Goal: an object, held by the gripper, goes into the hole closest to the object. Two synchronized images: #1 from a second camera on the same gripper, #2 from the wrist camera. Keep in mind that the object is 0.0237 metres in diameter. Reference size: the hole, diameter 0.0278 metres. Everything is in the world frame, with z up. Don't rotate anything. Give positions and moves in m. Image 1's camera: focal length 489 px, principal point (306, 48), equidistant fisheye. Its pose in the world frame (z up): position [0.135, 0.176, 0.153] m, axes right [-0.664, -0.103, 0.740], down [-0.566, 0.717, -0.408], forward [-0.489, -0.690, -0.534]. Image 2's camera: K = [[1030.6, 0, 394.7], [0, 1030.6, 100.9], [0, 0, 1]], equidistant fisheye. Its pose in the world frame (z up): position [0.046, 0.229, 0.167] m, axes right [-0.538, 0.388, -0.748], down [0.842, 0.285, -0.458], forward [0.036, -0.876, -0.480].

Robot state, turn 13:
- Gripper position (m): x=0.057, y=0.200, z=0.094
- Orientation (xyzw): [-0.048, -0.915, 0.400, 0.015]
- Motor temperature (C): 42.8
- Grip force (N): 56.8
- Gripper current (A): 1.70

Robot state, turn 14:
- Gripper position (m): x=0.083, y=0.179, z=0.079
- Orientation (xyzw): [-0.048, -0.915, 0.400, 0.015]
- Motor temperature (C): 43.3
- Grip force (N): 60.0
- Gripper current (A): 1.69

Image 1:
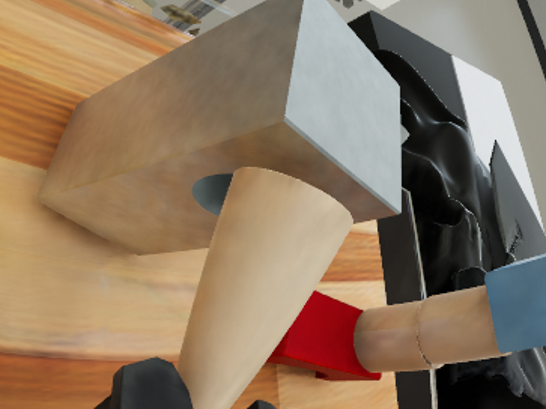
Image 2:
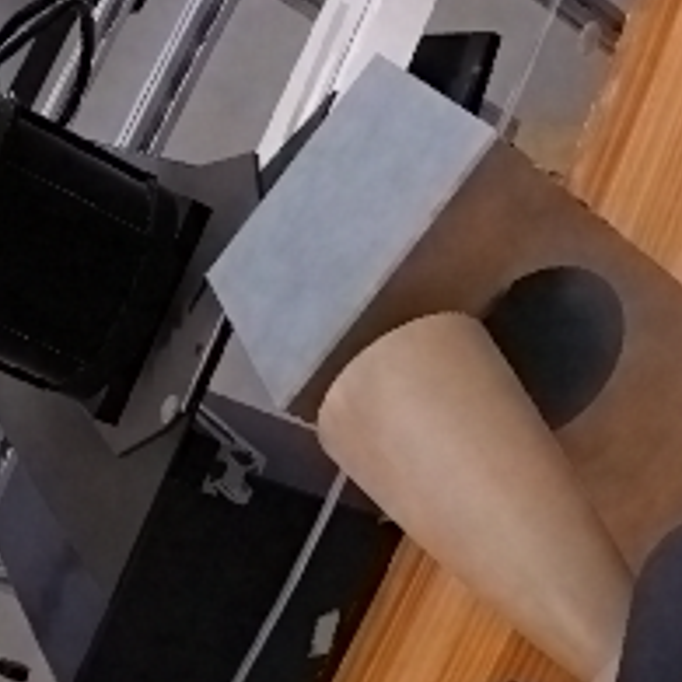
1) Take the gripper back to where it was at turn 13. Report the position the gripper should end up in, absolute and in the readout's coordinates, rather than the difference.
x=0.057, y=0.200, z=0.094
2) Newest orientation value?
[-0.048, -0.915, 0.400, 0.015]
